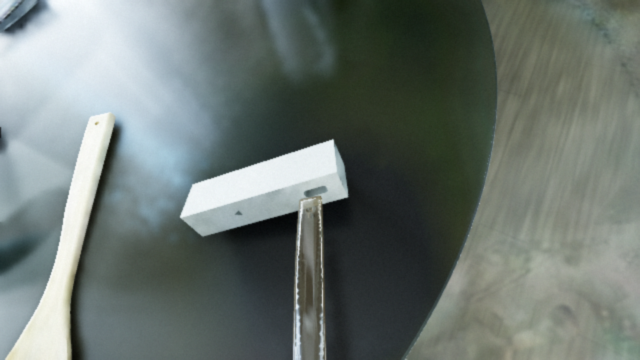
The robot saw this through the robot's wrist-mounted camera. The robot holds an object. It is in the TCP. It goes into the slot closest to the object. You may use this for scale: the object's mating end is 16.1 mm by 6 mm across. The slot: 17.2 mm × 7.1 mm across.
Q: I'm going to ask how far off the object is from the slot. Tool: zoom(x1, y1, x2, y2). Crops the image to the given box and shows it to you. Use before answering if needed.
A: zoom(260, 160, 360, 260)
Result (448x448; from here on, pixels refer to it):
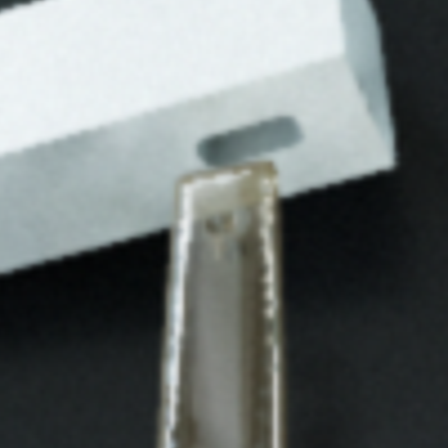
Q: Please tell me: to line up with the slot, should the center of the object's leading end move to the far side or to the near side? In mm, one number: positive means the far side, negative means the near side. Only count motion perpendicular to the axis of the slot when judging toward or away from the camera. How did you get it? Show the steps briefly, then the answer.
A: Leading end at (227,174), slot at (249,141)
Gap along the axis ≈ 4.7 mm
Pushed straight in, it lands at (226,151)
Its miss has a component of 9.5 px to the far side
Scale that way ≈ 4.4 px/mm
Offset = 9.5 / 4.4 = 2.2 mm
Answer: -2.2
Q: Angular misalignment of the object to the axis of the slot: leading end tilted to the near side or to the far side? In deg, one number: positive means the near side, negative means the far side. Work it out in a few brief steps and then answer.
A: If it were straight, the object would be seen about 48° from end-on
It's seen about 42° from end-on
Its rear end leans 48 - 42 = 6° to the near side, so its leading end points to the far side
Answer: -6
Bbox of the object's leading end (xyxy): [176, 155, 277, 193]
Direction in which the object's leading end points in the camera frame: [-0.02, -0.62, 0.78]
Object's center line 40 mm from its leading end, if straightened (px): (230,403)
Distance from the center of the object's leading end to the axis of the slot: 4.2 mm
